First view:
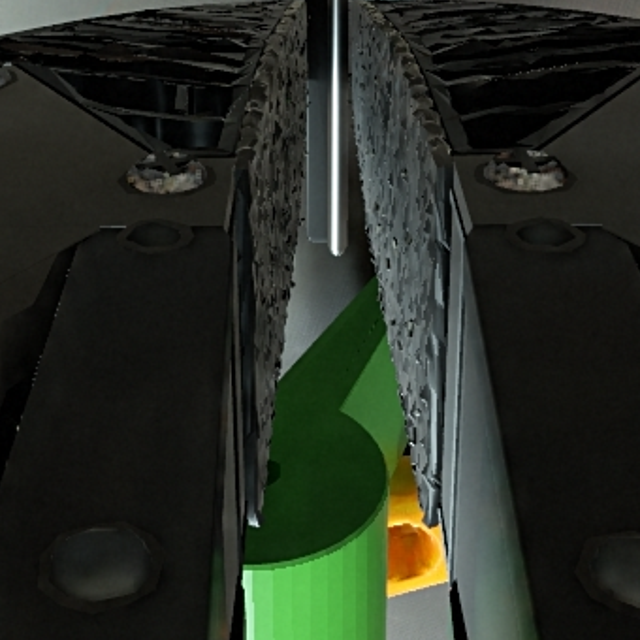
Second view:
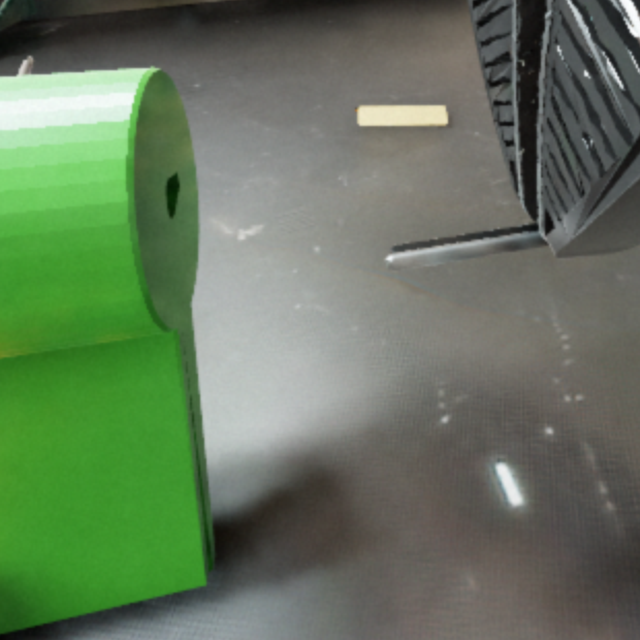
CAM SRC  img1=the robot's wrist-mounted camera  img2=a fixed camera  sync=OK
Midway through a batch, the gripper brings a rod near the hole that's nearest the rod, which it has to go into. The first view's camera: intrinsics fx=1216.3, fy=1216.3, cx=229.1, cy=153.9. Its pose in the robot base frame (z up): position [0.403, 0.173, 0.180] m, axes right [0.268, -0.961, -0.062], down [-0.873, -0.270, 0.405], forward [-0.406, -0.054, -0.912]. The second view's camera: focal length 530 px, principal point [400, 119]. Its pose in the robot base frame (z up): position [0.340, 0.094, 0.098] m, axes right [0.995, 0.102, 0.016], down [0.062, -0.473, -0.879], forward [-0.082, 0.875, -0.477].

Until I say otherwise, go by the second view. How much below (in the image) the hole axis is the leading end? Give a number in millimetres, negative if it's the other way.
12
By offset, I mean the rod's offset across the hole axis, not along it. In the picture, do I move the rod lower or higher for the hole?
Move it higher in the picture.
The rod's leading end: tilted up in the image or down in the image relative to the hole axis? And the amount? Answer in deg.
down, 1.3 degrees
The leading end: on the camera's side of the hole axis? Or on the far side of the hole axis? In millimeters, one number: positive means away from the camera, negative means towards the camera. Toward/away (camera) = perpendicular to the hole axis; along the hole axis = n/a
-3
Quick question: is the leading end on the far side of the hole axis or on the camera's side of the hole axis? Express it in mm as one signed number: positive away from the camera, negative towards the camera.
-3
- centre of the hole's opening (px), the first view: [251, 469]
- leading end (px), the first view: [327, 250]
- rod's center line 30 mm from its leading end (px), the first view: [327, 24]
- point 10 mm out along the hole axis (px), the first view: [248, 405]
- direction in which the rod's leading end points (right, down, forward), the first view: [0.03, 0.90, 0.44]
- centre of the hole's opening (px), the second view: [173, 195]
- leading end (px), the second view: [385, 259]
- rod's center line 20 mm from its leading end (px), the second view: [520, 237]
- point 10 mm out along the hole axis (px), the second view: [247, 187]
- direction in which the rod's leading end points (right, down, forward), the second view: [-0.98, 0.11, -0.17]
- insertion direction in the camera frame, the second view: [-0.98, 0.08, -0.19]
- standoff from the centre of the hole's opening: 28 mm
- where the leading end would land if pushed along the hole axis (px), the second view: [171, 288]
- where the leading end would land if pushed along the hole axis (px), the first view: [327, 434]
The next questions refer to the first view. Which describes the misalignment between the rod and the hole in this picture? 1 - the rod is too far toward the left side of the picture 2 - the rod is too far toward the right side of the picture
2
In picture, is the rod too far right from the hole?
Yes
